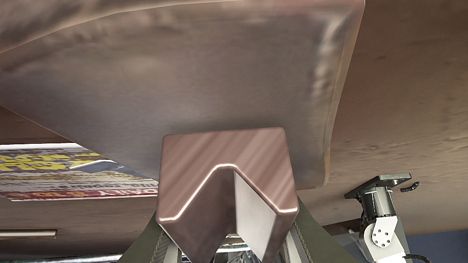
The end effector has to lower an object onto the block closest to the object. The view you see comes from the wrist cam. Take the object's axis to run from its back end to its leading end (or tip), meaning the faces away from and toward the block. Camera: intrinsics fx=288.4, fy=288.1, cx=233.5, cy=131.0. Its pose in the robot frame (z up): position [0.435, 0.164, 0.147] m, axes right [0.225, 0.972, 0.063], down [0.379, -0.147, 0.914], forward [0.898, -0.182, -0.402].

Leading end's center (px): (228, 178)
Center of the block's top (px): (229, 161)
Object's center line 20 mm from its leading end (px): (230, 213)
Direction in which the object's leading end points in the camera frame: [-0.06, -0.83, 0.56]
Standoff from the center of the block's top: 13.0 mm
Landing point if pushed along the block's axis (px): (227, 156)

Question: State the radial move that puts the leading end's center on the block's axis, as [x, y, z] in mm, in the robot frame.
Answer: [8.9, -0.5, 0.0]

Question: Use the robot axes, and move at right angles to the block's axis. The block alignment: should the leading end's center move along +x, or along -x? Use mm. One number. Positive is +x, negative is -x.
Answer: 8.9

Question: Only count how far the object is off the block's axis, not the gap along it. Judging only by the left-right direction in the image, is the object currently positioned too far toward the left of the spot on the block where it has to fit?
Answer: Yes

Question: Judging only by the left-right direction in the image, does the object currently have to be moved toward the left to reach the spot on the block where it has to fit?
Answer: No

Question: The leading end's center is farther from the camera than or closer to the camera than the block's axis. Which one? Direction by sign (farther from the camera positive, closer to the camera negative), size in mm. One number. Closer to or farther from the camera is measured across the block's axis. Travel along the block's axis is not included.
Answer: -8.8

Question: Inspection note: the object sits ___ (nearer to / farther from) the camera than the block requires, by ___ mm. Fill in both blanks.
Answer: Nearer to, 8.8 mm

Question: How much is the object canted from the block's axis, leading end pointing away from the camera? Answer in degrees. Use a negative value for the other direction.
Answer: 10

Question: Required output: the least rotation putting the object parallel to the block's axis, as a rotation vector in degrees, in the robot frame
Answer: [2, 10, 0]

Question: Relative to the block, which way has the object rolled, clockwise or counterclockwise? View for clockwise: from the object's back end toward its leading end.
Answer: Clockwise

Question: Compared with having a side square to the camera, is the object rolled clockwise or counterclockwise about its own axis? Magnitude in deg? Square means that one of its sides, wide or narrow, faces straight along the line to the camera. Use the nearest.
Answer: 1 deg counterclockwise

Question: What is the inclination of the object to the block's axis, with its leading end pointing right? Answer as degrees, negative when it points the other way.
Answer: 0
